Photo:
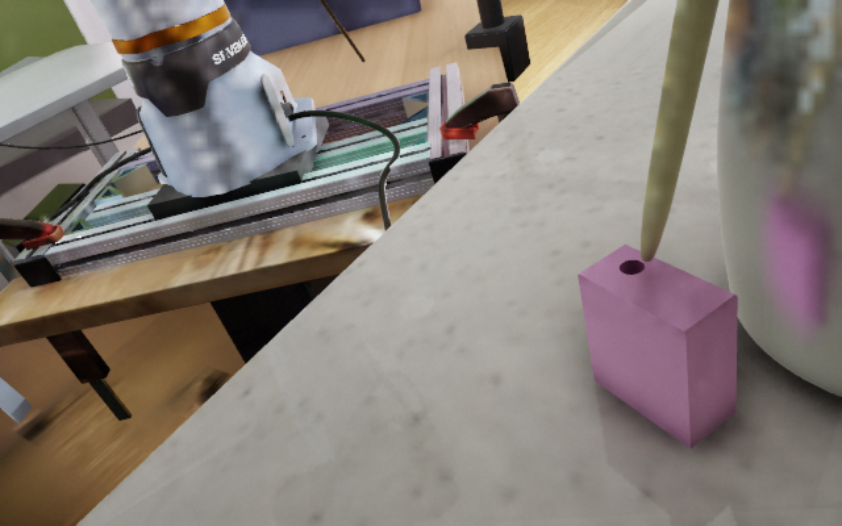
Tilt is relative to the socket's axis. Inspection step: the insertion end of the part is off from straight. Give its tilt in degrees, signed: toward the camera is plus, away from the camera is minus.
-14°
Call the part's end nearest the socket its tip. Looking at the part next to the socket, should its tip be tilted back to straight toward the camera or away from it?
Its tip should be tilted back toward the camera.
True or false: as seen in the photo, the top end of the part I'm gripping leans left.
False
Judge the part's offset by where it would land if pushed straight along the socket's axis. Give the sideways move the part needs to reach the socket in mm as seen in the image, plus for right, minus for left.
-3 mm
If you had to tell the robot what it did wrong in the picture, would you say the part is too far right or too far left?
I'd say it's too far right.
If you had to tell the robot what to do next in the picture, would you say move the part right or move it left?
I'd say move it left.
